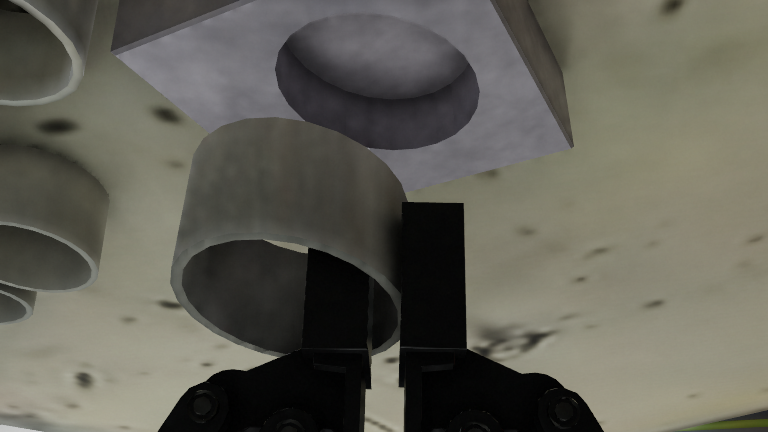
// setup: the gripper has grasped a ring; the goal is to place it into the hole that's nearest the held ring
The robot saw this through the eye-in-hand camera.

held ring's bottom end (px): [303, 195]
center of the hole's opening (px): [379, 89]
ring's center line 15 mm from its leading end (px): [295, 286]
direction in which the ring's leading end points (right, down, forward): [0.01, -0.81, 0.59]
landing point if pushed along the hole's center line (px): [306, 84]
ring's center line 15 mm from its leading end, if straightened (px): [300, 293]
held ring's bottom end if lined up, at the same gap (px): [382, 199]
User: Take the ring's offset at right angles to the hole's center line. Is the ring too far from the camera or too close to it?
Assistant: Too close to the camera, by 1 mm.
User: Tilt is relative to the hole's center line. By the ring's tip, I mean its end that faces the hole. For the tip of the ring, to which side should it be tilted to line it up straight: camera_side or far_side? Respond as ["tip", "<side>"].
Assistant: ["tip", "camera_side"]
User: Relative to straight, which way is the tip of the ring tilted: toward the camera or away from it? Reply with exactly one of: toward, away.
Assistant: away
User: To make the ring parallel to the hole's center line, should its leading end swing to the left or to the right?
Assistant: left
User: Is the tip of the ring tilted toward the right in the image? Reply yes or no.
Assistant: yes
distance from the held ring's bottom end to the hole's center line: 11 mm
